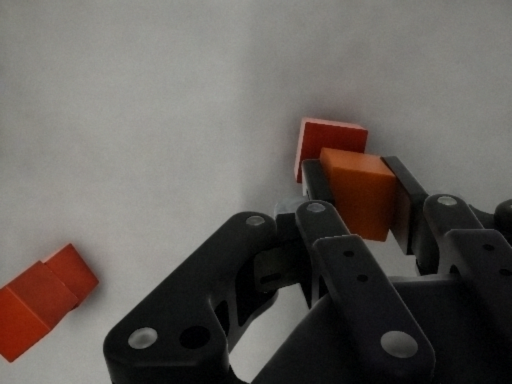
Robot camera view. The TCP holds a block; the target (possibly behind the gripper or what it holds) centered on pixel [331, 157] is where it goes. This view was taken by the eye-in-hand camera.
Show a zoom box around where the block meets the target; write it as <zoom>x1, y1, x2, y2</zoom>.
<zoom>220, 70, 430, 280</zoom>
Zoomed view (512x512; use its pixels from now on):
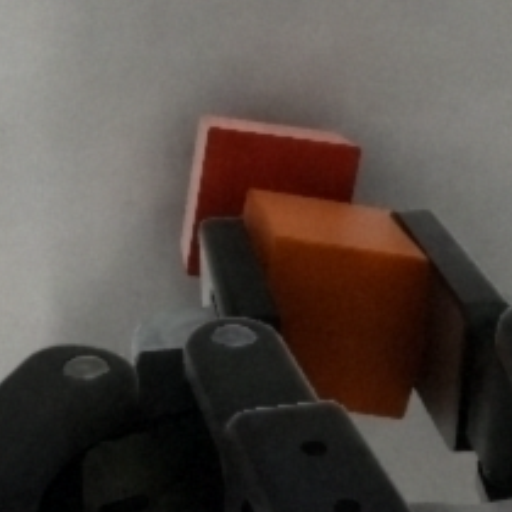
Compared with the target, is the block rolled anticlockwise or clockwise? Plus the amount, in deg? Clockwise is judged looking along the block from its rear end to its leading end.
Clockwise, 2 deg
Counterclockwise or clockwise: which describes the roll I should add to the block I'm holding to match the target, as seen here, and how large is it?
Counterclockwise, 2°.
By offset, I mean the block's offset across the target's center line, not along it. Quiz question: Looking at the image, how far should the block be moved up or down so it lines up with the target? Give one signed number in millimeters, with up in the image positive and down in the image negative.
+9.2 mm
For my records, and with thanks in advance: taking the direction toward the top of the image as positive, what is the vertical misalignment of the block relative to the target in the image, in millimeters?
-9.2 mm
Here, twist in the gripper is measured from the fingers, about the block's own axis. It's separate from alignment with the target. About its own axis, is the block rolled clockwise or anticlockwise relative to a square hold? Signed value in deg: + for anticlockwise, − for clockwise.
-12
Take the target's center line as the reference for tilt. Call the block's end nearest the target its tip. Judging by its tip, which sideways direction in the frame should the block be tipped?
Right
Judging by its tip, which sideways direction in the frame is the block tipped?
Left
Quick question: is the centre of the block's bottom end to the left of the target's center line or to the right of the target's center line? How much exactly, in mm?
Right, 5.6 mm
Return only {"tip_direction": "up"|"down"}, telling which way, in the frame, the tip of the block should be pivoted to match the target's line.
{"tip_direction": "down"}
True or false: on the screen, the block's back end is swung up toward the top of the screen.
False
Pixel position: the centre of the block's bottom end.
[306, 271]
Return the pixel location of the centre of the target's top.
[272, 213]
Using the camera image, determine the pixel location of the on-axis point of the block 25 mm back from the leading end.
[340, 331]
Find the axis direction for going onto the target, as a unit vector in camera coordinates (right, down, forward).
[0.04, -0.25, 0.97]
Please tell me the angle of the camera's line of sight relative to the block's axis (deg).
23 deg
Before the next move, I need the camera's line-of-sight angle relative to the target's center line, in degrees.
12 deg
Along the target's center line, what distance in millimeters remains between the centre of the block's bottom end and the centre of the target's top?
Unclear from nearly end-on: about 0 to 9 mm. A side view would settle it.
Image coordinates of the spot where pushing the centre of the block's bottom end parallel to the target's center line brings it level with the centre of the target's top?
[303, 267]
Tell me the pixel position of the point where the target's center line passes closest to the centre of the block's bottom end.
[275, 216]
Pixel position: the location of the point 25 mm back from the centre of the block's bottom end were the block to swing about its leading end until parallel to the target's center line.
[333, 310]
